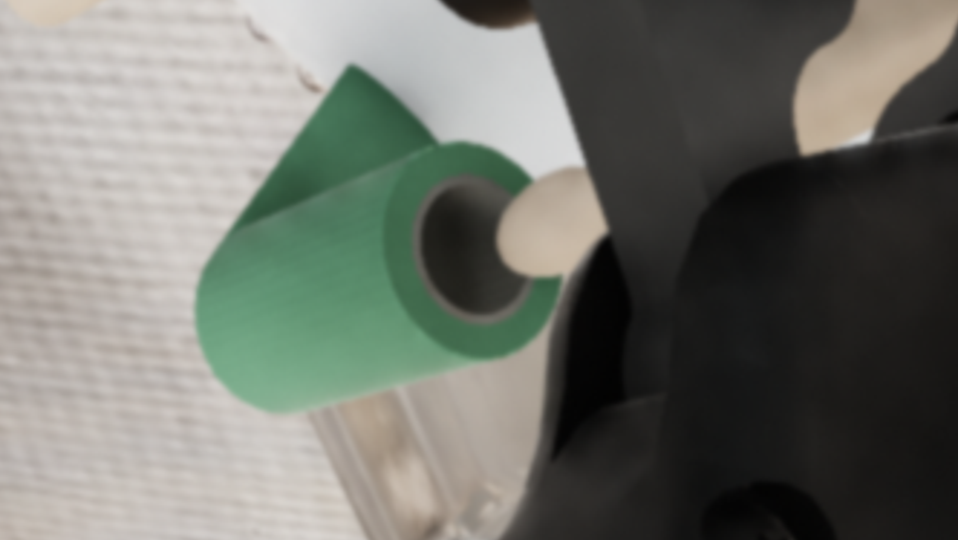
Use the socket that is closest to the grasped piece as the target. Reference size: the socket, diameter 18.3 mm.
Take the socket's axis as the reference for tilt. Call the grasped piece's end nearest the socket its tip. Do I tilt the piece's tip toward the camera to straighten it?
No.
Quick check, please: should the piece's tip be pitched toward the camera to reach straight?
No
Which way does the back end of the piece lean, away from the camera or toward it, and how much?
Away from the camera, 13 degrees.
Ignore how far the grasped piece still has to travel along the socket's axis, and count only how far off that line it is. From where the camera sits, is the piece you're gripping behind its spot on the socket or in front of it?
Behind
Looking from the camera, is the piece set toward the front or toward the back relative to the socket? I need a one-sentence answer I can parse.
It is set toward the back.
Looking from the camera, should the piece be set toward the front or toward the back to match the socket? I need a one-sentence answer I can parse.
It should be set toward the front.
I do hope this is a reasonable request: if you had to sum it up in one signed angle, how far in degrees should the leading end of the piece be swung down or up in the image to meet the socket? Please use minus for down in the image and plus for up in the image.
+7°
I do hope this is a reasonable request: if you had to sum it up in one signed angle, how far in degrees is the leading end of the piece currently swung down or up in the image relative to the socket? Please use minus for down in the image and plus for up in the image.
-7°
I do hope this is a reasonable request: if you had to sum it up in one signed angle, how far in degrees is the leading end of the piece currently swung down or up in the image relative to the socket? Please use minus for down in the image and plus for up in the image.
-7°
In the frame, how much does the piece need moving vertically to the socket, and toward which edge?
2 mm, toward the top edge
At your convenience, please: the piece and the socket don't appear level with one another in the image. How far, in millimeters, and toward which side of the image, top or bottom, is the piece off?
Toward the bottom, 2 mm
